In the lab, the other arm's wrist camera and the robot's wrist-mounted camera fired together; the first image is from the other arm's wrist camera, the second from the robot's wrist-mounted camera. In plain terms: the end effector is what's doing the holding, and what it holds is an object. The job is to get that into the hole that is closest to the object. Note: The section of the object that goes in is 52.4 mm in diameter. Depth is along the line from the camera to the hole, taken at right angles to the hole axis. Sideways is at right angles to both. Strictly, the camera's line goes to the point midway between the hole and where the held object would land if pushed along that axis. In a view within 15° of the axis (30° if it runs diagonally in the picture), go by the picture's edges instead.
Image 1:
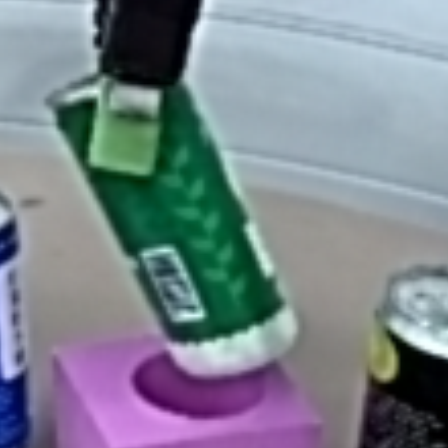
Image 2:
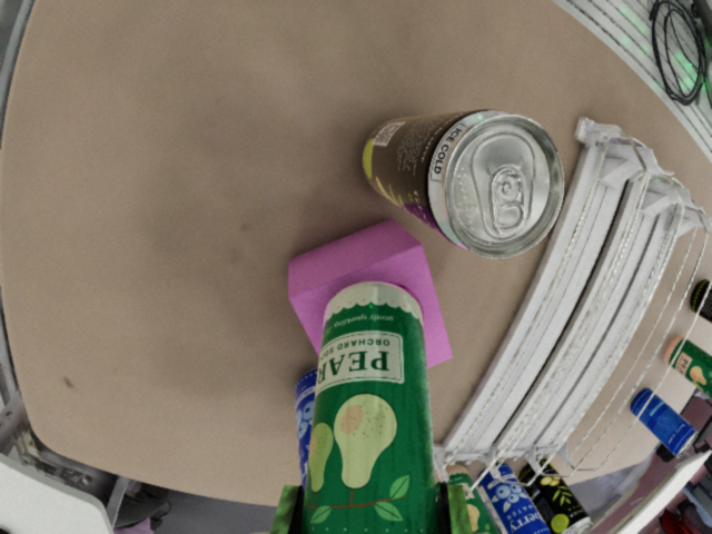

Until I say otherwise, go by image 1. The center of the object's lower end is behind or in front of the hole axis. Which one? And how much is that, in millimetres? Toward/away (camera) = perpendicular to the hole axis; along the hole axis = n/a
Behind, 8.1 mm
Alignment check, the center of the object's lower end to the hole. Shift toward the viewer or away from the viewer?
Toward
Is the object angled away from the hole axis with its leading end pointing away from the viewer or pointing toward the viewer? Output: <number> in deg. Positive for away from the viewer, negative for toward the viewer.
-11
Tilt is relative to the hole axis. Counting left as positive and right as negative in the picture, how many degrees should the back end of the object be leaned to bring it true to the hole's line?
-23°
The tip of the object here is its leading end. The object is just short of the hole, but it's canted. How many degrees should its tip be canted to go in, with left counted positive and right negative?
+23°
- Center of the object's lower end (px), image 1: (240, 353)
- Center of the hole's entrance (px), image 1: (199, 382)
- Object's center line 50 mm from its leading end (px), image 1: (194, 251)
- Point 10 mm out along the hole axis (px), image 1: (199, 363)
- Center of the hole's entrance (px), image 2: (380, 323)
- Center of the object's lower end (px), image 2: (373, 309)
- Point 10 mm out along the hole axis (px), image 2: (384, 332)
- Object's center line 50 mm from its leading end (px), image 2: (372, 392)
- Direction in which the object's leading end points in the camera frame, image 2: [0.04, -0.69, 0.72]
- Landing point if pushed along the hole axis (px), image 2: (368, 300)
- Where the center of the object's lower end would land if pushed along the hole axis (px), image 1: (239, 375)
